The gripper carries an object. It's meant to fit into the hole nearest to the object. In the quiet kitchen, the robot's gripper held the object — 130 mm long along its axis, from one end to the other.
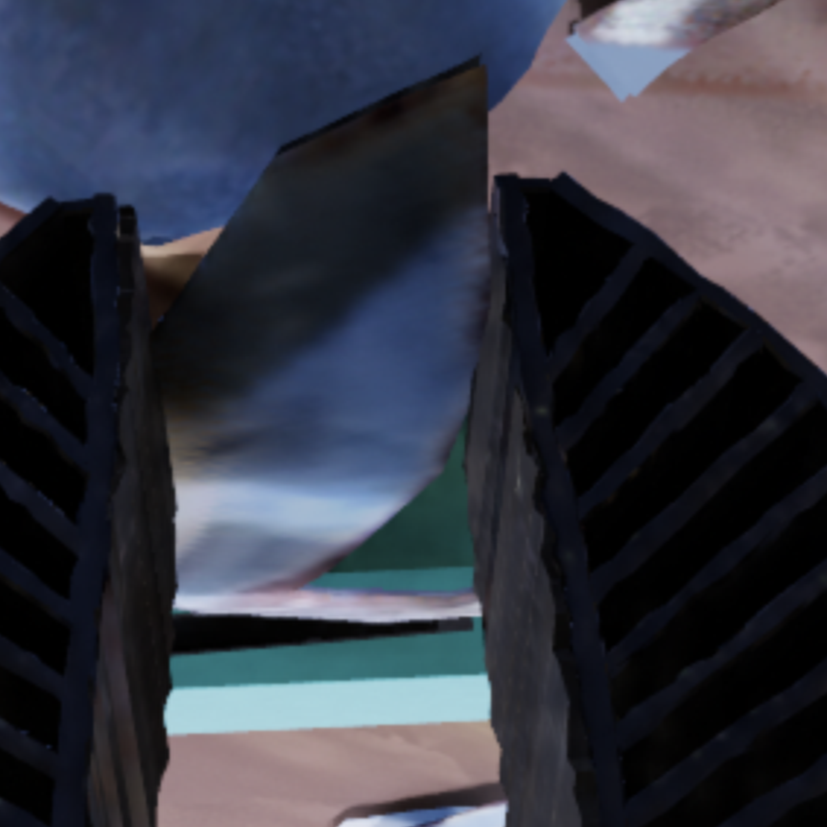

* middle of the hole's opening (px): [256, 627]
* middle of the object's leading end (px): [407, 614]
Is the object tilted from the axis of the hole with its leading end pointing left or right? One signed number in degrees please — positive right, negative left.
-1.2
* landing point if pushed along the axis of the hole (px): [413, 681]
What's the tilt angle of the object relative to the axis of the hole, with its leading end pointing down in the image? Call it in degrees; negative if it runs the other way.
-1.5
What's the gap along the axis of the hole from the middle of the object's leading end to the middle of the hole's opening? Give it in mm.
Hard to tell from nearly end-on: probably 17 to 44 mm. A side view would help.
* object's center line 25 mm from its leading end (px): [407, 564]
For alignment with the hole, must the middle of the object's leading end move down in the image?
no
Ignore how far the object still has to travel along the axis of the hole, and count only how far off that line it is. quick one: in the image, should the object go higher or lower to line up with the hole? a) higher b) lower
a
